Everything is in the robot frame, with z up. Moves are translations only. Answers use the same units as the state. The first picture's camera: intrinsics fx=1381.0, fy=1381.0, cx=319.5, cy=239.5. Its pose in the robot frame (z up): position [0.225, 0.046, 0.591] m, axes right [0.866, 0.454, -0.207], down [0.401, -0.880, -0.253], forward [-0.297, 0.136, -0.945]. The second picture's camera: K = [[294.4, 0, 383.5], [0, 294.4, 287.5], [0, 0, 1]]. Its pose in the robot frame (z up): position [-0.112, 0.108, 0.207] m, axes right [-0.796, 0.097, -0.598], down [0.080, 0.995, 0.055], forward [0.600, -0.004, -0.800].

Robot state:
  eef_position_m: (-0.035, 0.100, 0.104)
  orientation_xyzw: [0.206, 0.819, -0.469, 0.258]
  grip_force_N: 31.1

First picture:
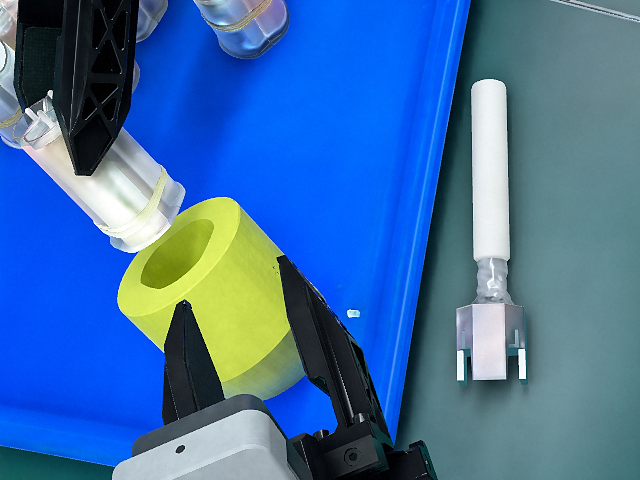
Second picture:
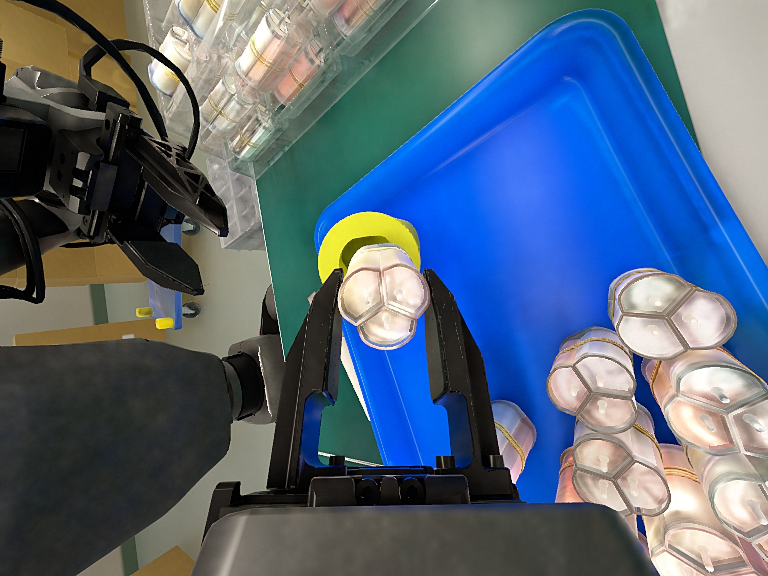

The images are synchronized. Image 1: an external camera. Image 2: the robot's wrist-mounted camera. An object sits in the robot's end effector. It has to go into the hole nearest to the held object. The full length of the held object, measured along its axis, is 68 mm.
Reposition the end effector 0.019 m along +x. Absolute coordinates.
(-0.016, 0.100, 0.104)
